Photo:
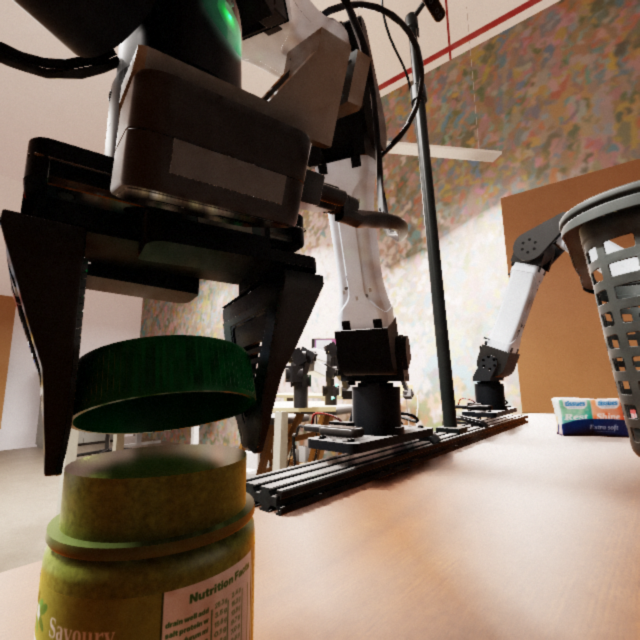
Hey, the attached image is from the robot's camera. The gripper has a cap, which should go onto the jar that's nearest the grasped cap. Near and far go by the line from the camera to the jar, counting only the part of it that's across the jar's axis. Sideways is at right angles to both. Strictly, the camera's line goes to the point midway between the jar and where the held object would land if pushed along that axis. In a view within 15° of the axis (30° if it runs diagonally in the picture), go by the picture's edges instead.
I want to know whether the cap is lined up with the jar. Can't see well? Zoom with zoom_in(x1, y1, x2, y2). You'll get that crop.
zoom_in(0, 260, 290, 550)
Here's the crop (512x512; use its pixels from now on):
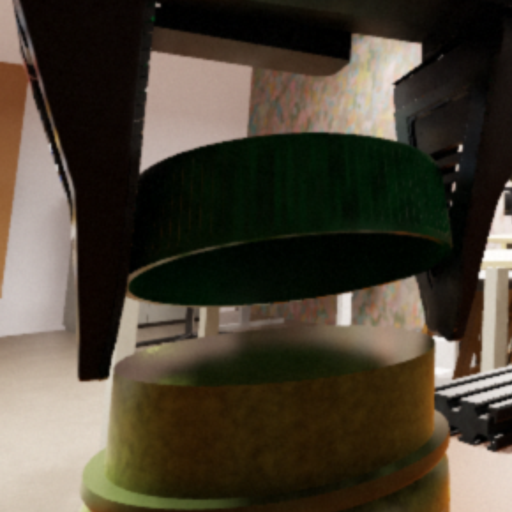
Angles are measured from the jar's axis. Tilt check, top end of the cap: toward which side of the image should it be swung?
Right
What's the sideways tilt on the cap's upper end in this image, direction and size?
Left, 5°
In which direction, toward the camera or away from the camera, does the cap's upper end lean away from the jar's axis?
away
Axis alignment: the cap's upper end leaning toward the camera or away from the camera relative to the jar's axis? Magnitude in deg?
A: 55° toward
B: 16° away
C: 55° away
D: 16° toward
B
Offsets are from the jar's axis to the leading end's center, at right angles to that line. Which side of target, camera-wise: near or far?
Far.
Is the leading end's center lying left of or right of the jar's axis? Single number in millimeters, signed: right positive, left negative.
1.7
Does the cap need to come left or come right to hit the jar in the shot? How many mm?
Left, 1.7 mm
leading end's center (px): (299, 273)
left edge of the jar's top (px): (114, 361)
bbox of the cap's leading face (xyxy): [117, 230, 452, 307]
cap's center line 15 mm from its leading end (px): (297, 208)
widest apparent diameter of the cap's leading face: 337 px
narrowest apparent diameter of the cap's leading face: 68 px
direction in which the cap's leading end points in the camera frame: [0.19, 0.90, -0.38]
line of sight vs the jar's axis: 80°
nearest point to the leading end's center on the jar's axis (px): (291, 276)
